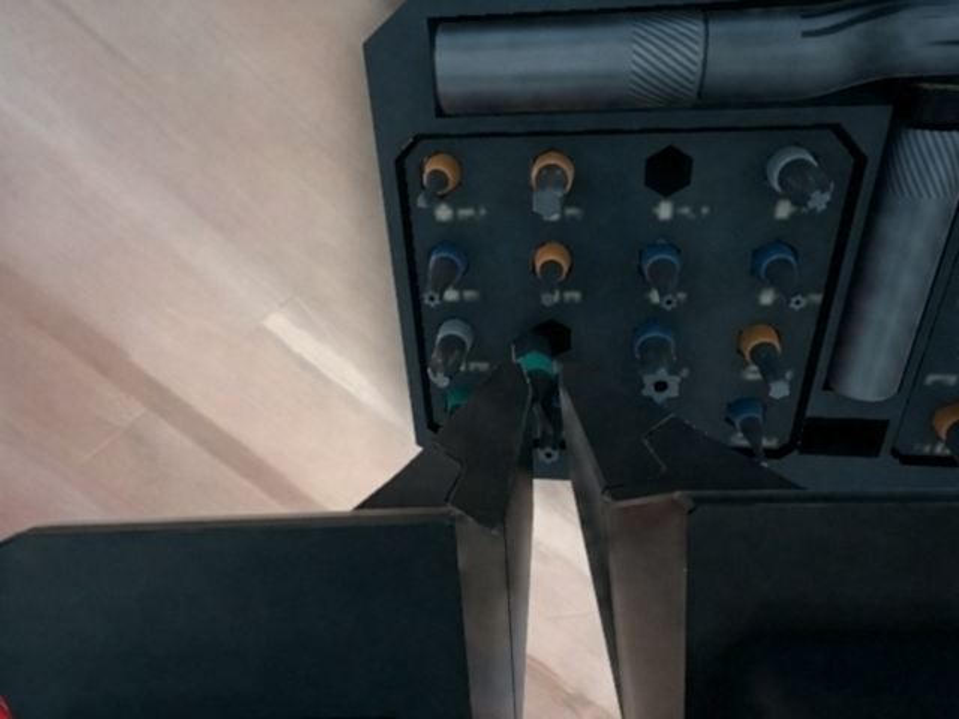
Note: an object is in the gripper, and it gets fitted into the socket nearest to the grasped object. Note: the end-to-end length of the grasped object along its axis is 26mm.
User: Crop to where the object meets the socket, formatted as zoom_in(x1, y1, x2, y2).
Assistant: zoom_in(470, 300, 630, 460)
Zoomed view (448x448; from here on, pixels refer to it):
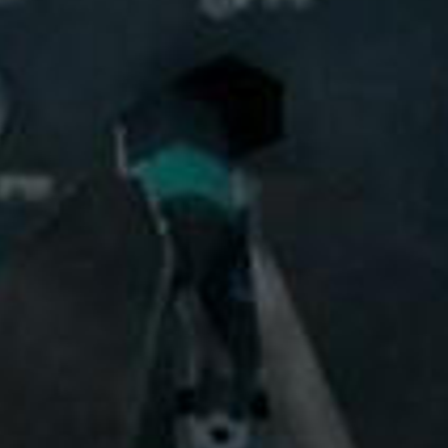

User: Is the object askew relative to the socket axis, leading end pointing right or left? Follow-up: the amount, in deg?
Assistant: left, 8°

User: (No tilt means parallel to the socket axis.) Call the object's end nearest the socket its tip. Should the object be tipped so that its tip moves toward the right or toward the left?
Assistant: Its tip should move toward the right.

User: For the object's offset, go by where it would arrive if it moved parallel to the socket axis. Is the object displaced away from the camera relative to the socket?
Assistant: Yes

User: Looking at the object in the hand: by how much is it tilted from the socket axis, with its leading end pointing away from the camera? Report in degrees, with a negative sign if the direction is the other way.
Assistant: 7

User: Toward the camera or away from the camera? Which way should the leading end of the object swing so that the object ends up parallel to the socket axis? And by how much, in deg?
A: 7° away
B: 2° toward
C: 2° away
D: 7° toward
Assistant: D

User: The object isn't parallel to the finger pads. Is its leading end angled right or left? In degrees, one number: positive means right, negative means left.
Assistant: -1

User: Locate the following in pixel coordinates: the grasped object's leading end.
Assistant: [167, 131]

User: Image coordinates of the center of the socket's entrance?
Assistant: [228, 109]

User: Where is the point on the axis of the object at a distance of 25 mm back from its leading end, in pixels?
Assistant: [205, 327]

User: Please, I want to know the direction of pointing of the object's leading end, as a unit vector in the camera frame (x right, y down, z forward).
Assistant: [-0.01, -0.43, 0.90]

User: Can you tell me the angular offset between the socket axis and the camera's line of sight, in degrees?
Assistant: 30°

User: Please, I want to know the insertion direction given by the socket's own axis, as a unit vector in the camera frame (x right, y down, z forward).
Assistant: [0.14, -0.52, 0.84]

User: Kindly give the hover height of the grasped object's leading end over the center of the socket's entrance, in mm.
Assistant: 1.3 mm

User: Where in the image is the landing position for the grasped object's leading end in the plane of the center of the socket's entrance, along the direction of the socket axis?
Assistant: [169, 122]
